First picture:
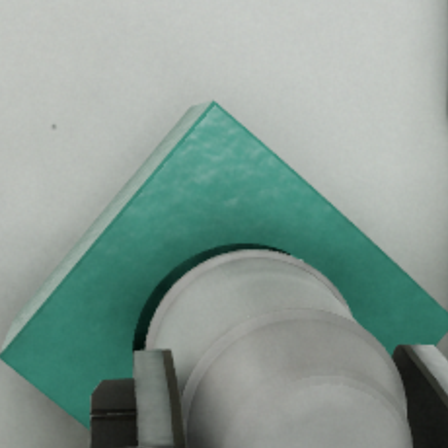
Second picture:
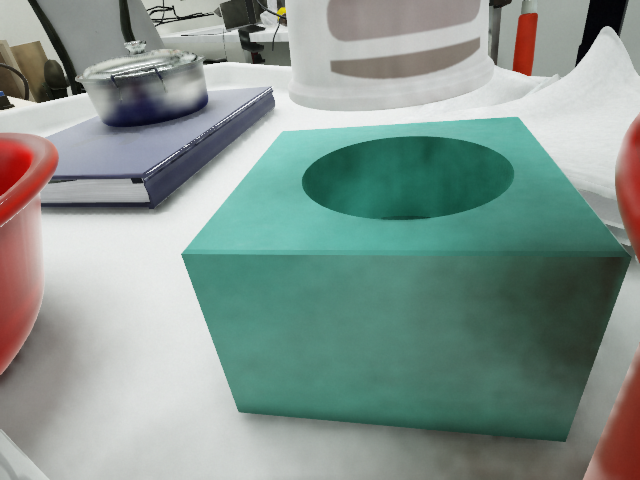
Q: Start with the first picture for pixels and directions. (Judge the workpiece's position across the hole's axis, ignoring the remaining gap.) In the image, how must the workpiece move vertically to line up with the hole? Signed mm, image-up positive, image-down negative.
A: -3.9 mm
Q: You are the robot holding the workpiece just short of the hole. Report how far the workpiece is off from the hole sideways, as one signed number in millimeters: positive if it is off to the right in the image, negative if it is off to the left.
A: -1.2 mm
